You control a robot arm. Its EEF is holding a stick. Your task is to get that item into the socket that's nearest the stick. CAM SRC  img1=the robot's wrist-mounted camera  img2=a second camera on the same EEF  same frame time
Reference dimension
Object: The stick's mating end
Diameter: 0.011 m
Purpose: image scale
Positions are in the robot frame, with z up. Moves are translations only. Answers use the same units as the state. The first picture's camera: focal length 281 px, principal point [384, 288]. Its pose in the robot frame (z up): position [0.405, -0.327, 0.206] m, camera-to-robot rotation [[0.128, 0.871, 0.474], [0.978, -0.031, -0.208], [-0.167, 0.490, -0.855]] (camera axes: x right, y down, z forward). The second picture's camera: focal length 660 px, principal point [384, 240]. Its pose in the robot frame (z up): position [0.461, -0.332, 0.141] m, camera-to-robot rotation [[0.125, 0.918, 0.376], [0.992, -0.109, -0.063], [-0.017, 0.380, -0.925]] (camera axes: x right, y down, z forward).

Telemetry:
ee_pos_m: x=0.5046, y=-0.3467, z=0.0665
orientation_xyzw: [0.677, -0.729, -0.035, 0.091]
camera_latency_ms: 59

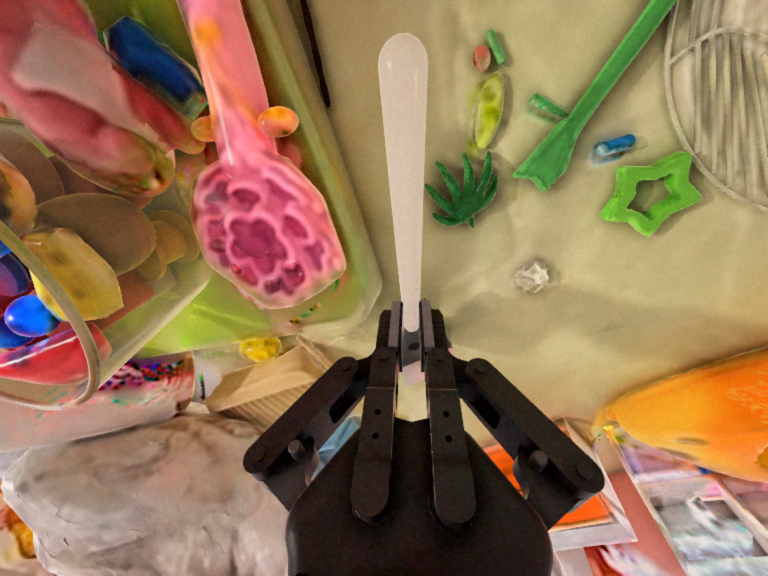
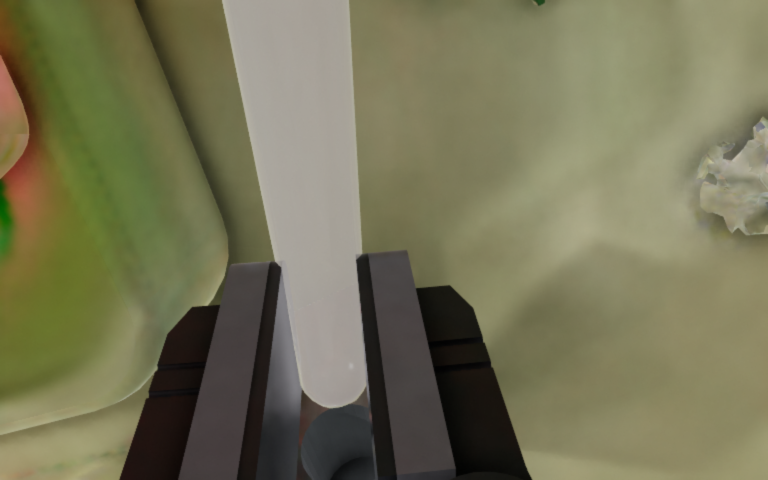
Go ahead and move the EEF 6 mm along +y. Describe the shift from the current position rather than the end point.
x=0.0000, y=0.0060, z=0.0000

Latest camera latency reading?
59 ms
